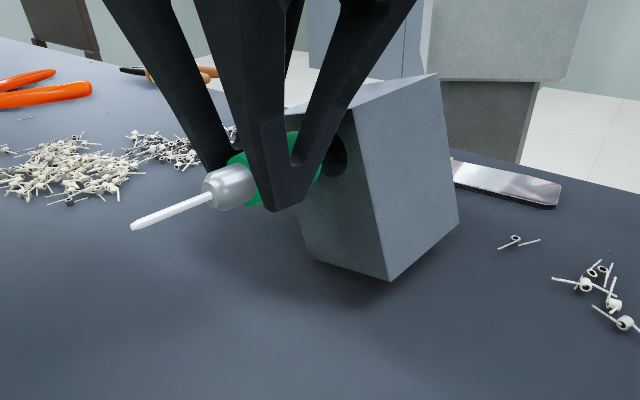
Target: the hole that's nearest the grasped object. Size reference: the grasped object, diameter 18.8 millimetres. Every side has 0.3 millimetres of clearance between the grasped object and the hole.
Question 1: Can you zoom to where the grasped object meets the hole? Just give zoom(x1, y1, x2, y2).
zoom(150, 30, 430, 310)
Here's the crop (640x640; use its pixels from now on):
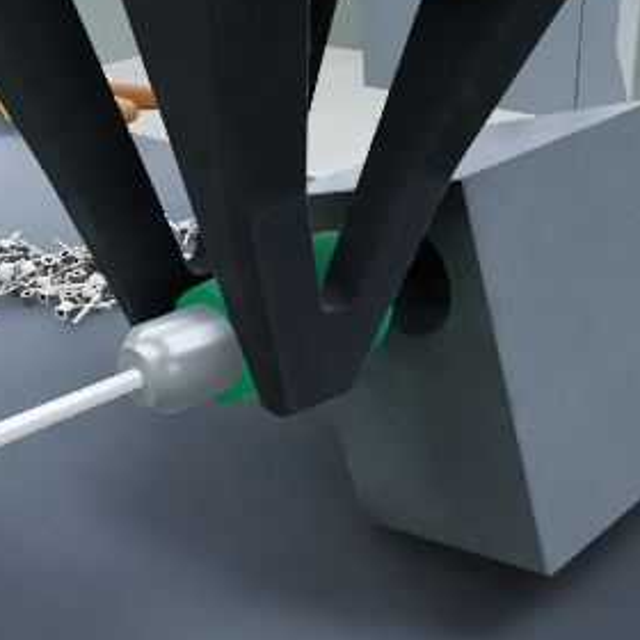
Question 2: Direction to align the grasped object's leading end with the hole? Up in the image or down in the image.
down
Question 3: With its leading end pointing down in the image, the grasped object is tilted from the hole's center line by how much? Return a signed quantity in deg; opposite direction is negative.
2
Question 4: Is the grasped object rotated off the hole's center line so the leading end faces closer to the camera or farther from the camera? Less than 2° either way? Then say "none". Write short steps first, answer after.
Leading end at (349, 290)
50 mm back along its center line: (57, 410)
If it were straight, that would be at (46, 431)
The difference has a component of 16.4 px closer to the camera
At about 2.68 px/mm, that's 16.4 / 2.68 = 6.1 mm
Its rear end leans asin(6.1 / 50) = 7° that way, so its leading end points farther from the camera
Answer: farther
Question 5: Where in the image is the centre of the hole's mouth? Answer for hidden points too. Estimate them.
(404, 279)
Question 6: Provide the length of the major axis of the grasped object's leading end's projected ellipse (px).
126 px
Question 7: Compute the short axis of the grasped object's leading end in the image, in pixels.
86 px
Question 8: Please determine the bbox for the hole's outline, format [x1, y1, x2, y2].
[360, 218, 451, 337]
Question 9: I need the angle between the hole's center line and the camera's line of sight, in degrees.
50°
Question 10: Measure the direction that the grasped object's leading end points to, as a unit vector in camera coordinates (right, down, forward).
[0.64, -0.35, 0.68]
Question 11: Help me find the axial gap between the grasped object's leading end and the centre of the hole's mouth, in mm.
9.4 mm
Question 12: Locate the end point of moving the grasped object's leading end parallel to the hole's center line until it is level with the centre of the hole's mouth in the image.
(392, 270)
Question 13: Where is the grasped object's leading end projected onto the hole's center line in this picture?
(361, 299)
